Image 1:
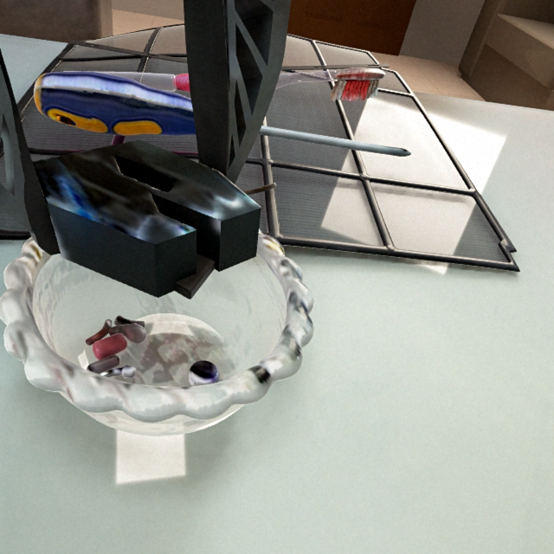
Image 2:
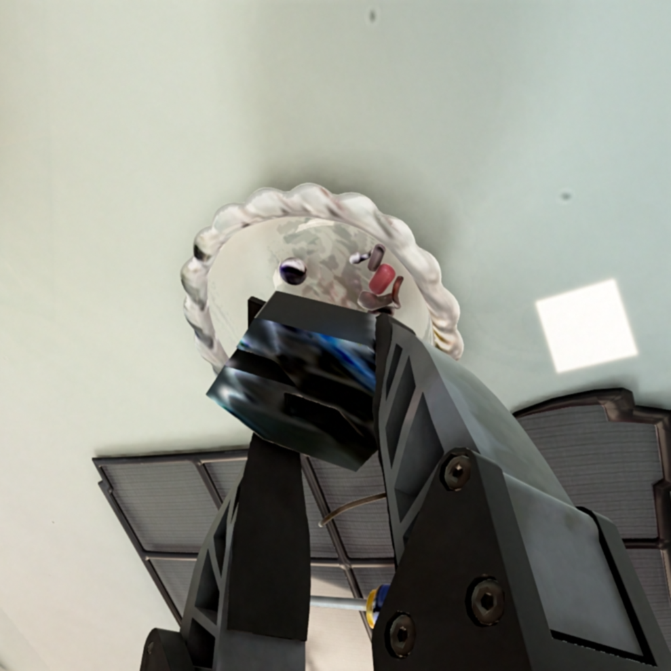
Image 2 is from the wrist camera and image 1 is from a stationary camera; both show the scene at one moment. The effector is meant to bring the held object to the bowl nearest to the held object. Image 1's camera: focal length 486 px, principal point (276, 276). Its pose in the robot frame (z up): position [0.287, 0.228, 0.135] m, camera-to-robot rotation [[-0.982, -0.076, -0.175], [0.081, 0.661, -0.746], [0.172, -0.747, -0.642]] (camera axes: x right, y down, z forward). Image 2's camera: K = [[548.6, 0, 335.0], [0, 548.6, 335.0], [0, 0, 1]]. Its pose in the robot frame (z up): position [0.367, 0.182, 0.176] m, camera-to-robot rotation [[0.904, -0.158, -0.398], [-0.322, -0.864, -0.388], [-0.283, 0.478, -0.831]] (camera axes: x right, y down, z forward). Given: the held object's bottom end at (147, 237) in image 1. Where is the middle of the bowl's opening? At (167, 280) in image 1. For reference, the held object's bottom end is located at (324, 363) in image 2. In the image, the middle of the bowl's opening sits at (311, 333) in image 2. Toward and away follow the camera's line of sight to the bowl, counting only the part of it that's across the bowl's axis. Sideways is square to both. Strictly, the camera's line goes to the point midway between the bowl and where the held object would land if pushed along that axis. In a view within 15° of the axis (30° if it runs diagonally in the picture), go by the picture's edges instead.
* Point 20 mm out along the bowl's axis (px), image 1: (169, 225)
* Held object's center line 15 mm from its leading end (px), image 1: (146, 191)
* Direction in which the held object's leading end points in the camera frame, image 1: [-0.16, 0.76, 0.63]
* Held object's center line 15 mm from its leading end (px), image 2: (308, 393)
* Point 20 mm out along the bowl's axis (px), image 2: (288, 367)
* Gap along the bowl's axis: 12 mm
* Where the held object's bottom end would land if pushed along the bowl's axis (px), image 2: (335, 343)
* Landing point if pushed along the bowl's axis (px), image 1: (147, 268)
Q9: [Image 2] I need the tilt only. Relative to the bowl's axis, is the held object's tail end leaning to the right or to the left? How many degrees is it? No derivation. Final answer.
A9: Right, 1.2 degrees
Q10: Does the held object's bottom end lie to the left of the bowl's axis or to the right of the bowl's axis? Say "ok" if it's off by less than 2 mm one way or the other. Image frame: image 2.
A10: Right
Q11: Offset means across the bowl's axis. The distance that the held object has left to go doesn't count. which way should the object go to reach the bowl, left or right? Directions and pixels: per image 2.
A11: left
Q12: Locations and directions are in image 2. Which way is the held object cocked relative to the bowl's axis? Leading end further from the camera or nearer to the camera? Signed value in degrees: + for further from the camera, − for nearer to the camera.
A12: -0.4
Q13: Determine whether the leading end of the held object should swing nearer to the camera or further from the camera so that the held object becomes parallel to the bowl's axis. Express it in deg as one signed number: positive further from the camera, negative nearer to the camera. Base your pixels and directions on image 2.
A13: 0.4
